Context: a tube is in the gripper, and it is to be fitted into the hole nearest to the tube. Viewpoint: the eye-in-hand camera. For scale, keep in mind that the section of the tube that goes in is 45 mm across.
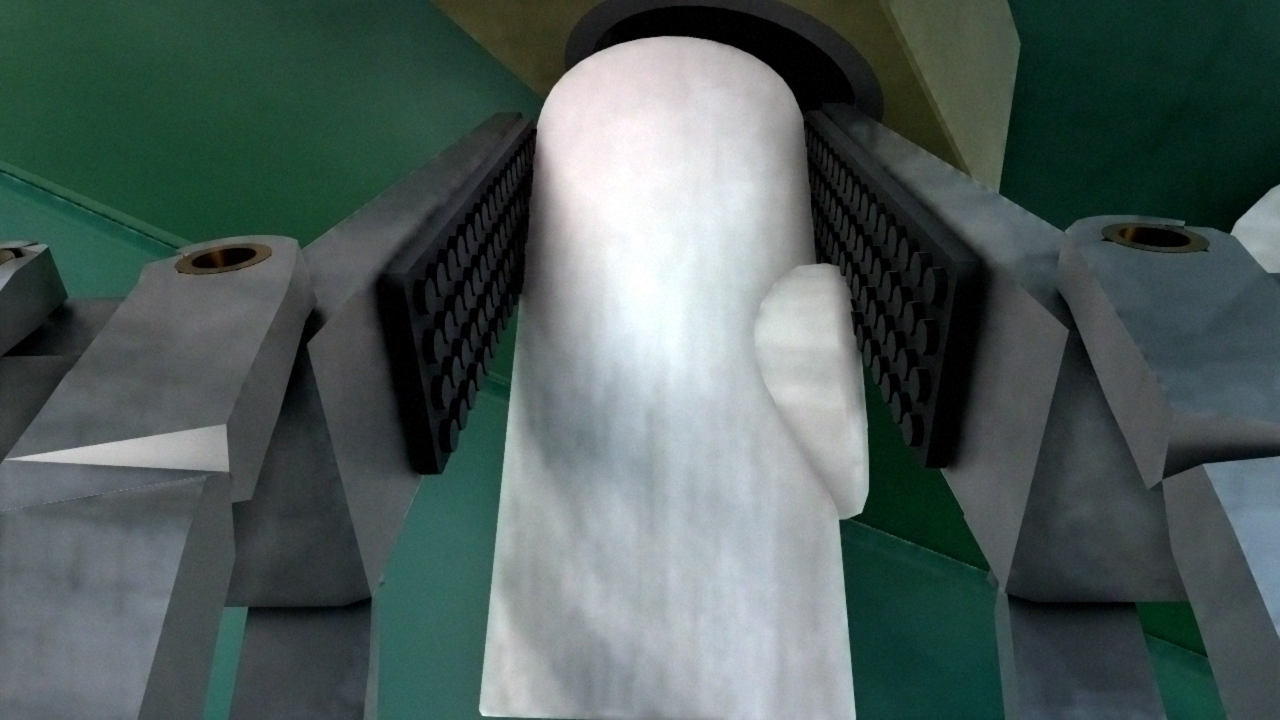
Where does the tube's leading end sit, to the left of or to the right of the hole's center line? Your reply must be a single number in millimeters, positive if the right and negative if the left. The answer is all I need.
-7.0
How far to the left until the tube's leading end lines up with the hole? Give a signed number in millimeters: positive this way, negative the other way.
-7.0
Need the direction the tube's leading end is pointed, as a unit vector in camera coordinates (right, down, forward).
[0.02, -0.91, 0.42]
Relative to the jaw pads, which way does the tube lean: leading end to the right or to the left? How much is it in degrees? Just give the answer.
Right, 1.3°
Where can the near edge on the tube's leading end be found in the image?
[685, 29]
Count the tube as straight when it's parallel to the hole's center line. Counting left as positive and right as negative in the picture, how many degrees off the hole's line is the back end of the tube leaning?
-11.4°
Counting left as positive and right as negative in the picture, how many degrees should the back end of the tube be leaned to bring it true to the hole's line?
11.4°
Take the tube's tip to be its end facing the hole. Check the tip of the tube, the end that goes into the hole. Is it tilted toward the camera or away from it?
Away from it
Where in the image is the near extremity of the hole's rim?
[745, 12]
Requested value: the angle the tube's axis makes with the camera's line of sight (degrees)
48.8°
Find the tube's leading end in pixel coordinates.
[669, 130]
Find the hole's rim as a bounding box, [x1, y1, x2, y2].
[589, 5, 856, 169]
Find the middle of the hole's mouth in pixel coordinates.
[719, 100]
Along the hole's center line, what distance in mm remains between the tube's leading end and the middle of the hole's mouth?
8.2 mm
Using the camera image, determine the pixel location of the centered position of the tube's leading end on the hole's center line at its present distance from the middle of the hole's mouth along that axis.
[708, 142]
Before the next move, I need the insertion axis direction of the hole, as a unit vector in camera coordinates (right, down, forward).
[0.24, -0.95, 0.22]
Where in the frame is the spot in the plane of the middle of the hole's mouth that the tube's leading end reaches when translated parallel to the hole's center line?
[680, 89]
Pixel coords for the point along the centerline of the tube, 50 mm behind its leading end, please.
[667, 401]
